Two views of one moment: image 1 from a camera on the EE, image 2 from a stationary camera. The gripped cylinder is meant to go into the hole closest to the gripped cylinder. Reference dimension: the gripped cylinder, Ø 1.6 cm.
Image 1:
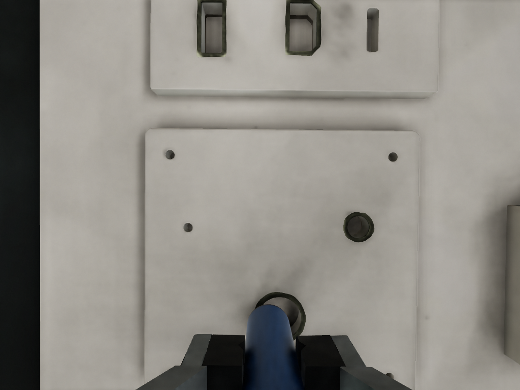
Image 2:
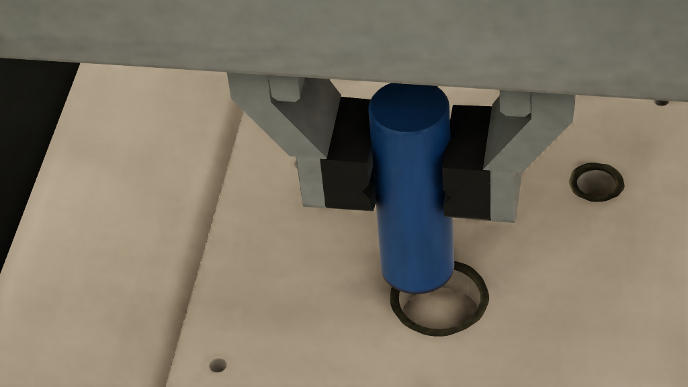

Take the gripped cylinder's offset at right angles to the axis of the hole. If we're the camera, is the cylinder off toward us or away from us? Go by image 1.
toward us
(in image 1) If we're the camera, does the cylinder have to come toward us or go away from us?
away from us
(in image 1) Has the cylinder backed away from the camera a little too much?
No
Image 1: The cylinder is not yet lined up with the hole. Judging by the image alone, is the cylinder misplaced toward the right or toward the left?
Toward the left
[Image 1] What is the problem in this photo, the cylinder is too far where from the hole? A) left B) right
A
